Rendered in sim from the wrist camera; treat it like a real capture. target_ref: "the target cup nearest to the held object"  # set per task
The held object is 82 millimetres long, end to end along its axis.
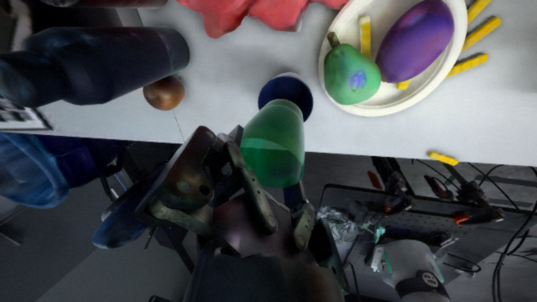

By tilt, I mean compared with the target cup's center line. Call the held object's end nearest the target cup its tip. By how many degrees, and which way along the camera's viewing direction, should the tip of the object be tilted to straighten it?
14° away from the camera
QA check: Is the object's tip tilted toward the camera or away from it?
The tip is tilted 14° toward the camera.
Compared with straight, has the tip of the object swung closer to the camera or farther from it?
closer
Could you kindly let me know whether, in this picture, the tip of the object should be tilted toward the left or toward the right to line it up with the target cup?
The tip should be tilted toward the left.
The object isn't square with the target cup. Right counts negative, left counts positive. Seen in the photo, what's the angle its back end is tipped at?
3°
